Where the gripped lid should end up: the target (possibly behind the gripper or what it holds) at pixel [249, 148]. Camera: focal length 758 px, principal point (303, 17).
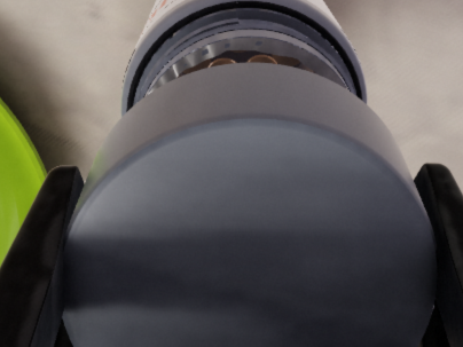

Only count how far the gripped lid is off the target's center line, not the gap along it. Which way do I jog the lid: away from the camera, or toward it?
toward
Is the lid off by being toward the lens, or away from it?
Away from the lens, 2.0 mm.
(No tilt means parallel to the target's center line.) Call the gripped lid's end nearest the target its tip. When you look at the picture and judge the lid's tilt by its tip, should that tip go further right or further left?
The tip should go further left.
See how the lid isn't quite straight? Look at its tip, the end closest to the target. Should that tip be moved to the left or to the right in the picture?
Left
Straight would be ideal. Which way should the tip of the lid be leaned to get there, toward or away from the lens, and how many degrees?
Away from the lens, 4.4°
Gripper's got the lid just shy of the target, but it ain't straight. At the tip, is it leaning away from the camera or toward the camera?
Toward
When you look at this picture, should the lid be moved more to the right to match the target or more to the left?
right
